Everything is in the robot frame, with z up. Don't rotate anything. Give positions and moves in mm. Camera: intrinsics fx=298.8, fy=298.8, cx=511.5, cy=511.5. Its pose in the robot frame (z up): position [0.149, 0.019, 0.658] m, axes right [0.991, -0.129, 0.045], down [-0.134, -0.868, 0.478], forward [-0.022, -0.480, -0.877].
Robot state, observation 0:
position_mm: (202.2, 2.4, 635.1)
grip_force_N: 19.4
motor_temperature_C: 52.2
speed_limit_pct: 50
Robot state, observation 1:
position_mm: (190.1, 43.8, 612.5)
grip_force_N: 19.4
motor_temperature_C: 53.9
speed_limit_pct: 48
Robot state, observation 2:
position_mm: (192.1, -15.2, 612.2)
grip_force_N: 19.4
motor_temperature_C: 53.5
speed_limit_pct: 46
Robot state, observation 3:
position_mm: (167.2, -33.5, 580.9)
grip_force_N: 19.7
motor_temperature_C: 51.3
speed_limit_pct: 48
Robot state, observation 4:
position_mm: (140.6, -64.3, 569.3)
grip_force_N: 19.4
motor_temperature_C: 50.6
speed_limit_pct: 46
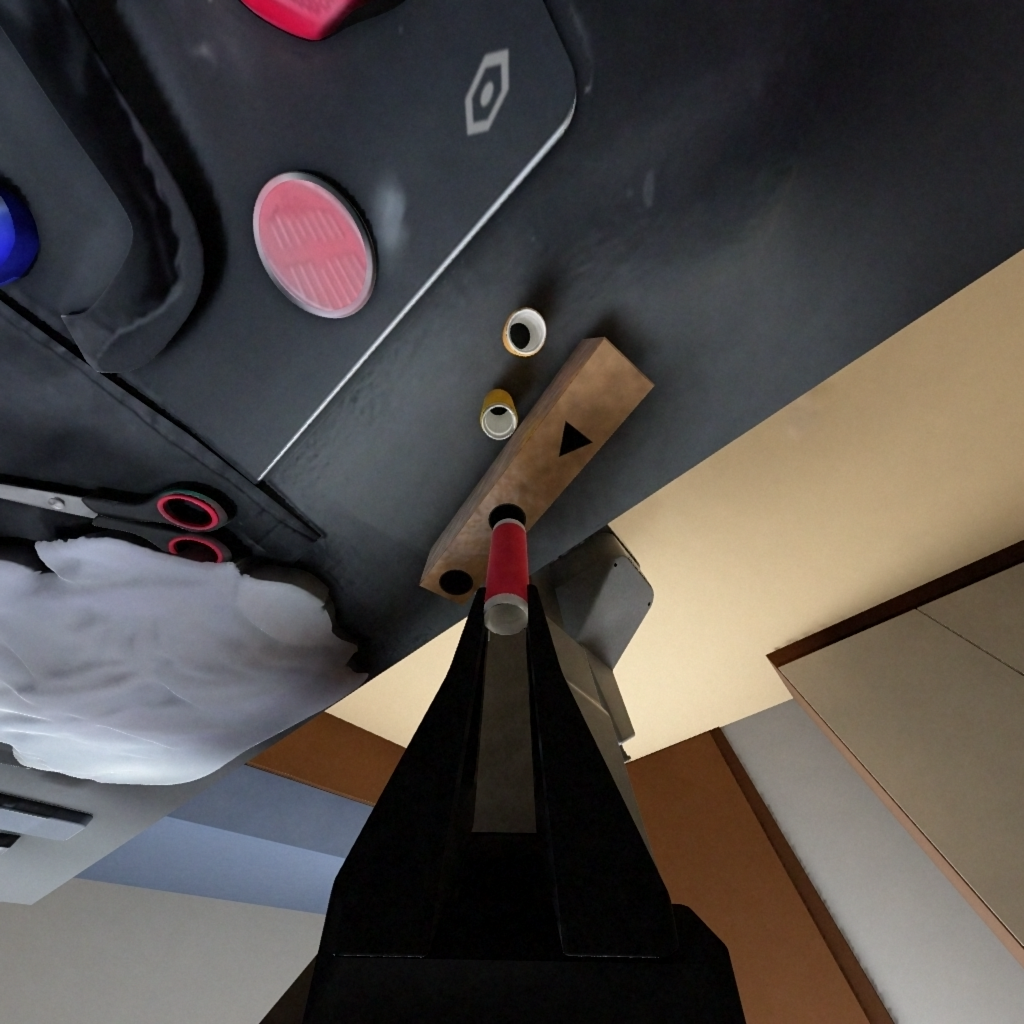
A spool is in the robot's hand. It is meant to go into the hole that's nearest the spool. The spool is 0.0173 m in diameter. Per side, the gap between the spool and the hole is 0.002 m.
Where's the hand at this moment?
(140.6, -64.3, 569.3)

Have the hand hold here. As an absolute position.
(140.6, -64.3, 569.3)

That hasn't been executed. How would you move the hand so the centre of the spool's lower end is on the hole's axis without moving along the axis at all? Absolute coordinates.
(139.1, -74.6, 569.3)
